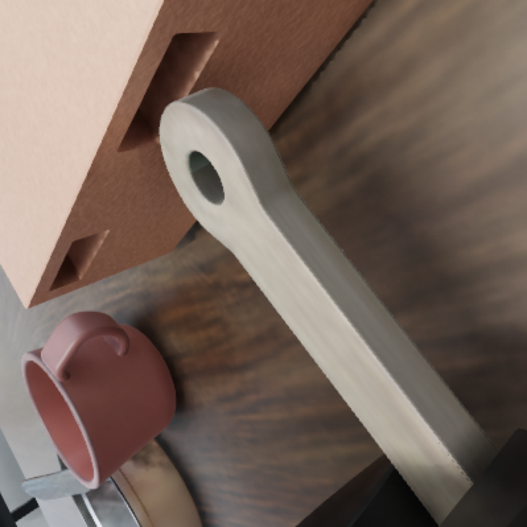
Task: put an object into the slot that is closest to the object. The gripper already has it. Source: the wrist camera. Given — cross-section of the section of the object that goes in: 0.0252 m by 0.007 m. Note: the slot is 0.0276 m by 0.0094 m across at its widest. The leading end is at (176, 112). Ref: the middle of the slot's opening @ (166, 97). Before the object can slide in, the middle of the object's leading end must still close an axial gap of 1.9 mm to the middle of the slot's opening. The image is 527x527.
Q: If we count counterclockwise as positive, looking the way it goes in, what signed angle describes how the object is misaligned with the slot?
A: 15°

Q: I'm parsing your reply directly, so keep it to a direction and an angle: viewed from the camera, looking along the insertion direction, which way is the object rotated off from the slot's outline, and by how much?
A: counterclockwise 15°

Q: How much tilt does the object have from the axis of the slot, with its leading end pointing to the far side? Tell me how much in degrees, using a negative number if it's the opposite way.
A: -1

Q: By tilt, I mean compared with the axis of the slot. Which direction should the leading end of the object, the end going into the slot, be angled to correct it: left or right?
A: right

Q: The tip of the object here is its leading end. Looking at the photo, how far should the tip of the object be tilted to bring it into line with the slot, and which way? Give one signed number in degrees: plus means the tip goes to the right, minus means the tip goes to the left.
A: 4°

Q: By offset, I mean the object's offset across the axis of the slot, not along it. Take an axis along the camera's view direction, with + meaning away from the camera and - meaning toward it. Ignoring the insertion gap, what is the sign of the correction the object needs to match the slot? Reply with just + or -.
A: -

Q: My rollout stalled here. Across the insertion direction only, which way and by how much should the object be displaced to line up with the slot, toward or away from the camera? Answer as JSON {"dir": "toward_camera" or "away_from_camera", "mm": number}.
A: {"dir": "toward_camera", "mm": 3}

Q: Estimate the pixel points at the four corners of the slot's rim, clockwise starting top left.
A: (174, 33), (224, 31), (159, 143), (115, 153)

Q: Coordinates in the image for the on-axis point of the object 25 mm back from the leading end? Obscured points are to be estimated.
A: (266, 229)

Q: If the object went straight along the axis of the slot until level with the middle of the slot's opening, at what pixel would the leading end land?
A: (170, 103)

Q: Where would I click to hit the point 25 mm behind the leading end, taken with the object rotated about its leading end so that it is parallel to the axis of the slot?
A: (256, 235)

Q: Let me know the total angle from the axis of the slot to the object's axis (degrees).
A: 4
